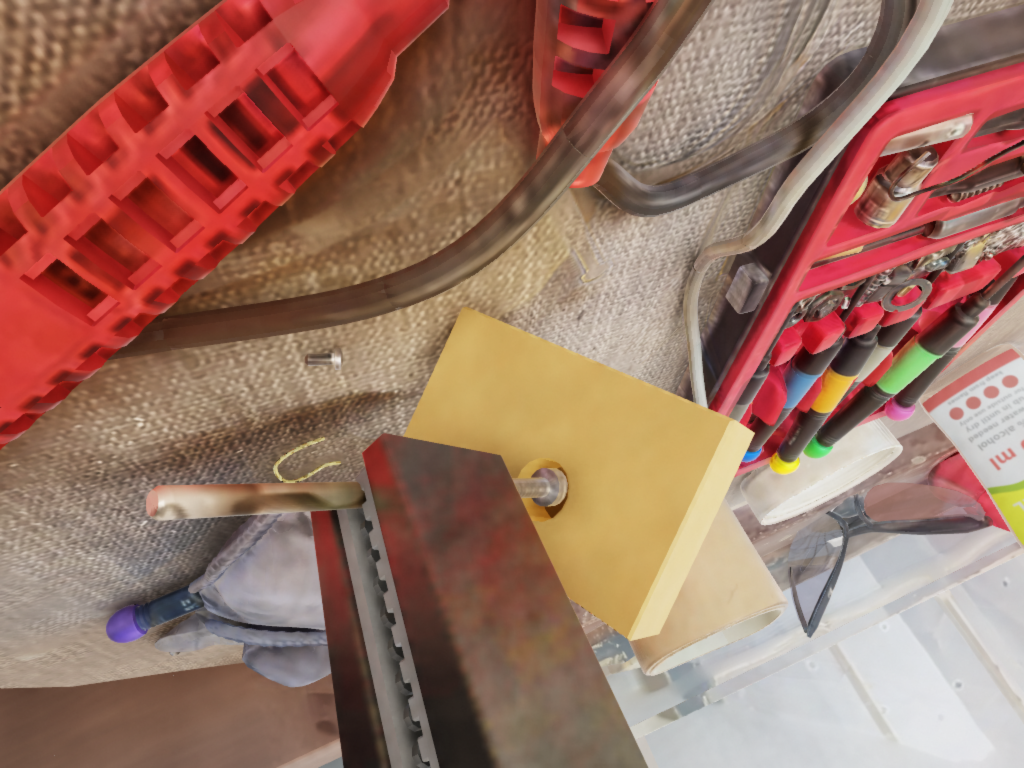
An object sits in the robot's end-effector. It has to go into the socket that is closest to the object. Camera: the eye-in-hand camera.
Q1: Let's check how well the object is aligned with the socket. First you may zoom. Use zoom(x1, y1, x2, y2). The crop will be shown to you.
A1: zoom(450, 380, 650, 580)
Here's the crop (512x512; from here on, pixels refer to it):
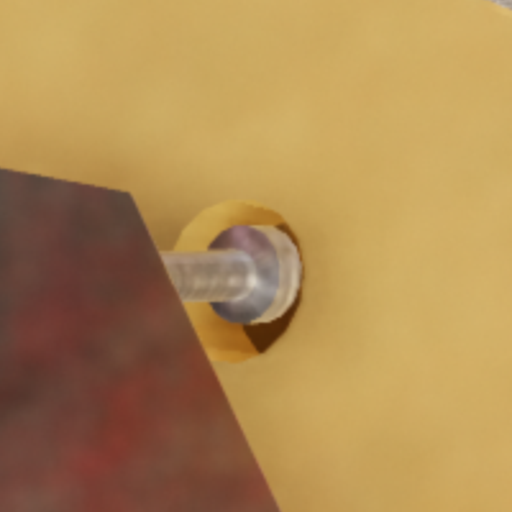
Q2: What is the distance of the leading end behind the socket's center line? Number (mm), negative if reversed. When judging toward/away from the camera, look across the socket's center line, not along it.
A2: -6
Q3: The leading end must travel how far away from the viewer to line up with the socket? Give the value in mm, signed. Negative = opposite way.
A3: +6
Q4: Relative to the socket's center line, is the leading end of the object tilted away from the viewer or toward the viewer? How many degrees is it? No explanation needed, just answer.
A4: 4 degrees toward
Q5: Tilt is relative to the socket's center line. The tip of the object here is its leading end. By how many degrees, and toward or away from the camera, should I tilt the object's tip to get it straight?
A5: 4 degrees, away from the camera.
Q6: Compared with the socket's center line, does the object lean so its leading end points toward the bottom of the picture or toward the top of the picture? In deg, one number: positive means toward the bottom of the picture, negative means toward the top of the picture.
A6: -7
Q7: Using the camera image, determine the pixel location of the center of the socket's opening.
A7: (234, 280)
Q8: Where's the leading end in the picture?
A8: (268, 273)
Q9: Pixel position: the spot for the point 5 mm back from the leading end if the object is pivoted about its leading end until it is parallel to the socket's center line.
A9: (235, 266)
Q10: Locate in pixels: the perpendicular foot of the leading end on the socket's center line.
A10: (193, 273)
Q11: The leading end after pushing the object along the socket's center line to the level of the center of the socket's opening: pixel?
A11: (307, 280)
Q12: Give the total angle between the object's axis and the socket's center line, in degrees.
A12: 9
